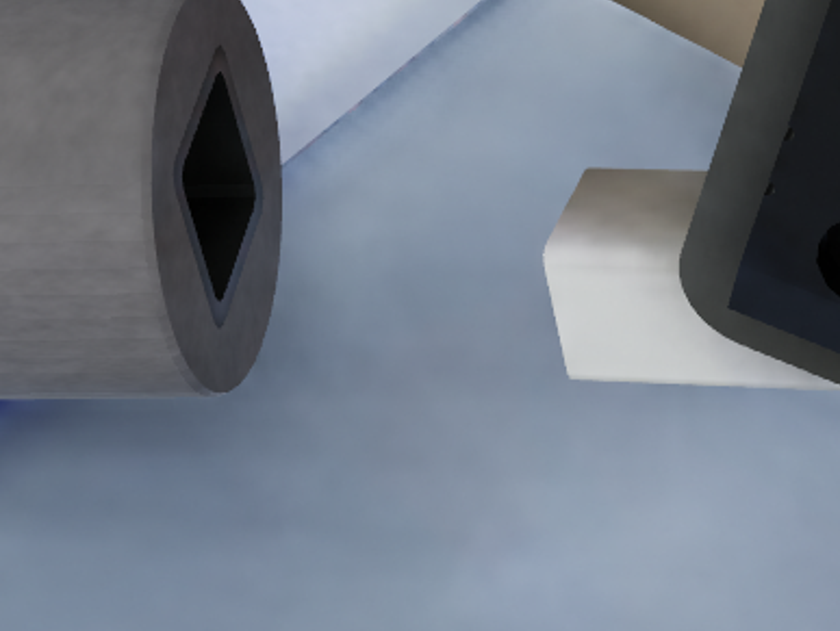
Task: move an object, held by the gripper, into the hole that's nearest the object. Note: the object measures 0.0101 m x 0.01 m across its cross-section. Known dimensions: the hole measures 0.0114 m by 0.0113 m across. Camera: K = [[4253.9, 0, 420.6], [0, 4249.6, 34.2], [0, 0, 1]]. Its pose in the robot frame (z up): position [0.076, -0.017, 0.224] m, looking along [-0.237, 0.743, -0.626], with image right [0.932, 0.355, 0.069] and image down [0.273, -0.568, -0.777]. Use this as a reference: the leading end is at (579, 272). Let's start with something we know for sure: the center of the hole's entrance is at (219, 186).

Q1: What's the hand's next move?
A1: Swing the object's rear end 2.7 degrees toward the top of the picture and 6.2 degrees further from the camera, pivoting on its leading end. Twist it 6.2 degrees anticlockwise, as seen from its rear end. Shift the object 6.0 mm toward the top of the picture and 5.1 mm further from the camera. Then push it straight in.
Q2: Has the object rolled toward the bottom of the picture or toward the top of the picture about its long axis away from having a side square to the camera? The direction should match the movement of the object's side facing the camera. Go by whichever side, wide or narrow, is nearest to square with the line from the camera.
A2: Down
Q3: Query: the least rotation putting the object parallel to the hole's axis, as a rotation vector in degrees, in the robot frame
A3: [-2, 2, 6]
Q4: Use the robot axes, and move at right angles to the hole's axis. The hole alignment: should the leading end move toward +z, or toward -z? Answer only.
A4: +z
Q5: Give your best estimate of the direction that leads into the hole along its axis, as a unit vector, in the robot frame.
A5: [-0.95, -0.16, -0.26]
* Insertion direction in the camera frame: [-0.96, 0.03, 0.27]
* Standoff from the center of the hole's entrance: 25.2 mm
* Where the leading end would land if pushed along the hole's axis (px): (196, 279)
